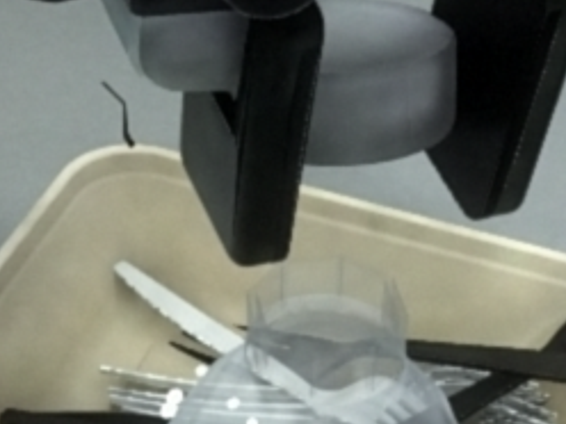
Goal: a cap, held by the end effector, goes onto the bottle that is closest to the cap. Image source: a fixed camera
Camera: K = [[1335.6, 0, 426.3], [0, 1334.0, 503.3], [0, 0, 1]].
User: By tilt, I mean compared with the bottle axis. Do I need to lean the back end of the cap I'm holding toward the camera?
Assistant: Yes.
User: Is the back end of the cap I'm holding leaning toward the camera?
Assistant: No.
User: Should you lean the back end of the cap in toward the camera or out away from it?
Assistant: toward
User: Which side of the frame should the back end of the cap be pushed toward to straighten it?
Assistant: Right
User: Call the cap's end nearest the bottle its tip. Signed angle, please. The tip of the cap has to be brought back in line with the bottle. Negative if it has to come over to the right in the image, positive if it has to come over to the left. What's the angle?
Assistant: 6°
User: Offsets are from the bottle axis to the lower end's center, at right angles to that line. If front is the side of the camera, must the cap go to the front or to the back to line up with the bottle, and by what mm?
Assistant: To the back, 2.6 mm.
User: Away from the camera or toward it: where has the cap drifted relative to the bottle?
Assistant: Toward it
